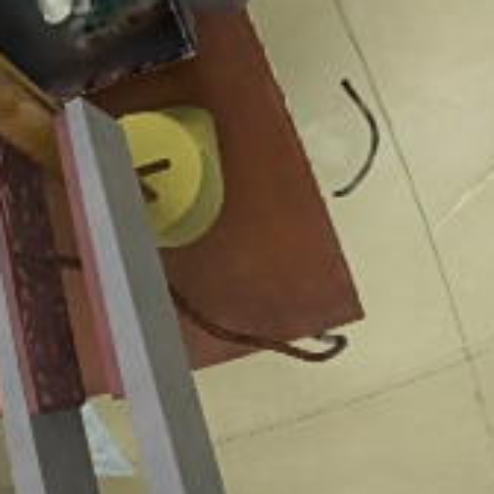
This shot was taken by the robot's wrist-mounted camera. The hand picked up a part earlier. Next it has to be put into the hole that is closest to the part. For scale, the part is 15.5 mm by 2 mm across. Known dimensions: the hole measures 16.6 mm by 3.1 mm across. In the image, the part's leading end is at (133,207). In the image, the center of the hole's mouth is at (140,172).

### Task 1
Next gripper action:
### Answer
Swing the part's tail end 7° right and 10° down in the image, pivoting on its leading end. Move the part 0.8 mm right and 10.1 mm up in the image. Then slide it straight in.
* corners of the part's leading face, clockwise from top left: (107,212), (159,194), (160,201), (108,219)
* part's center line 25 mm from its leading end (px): (87,171)
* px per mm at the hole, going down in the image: 3.6
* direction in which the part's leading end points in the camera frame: [0.42, 0.39, 0.82]
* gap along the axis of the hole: 3.5 mm
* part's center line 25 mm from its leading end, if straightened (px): (98,187)
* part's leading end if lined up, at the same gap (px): (136,169)
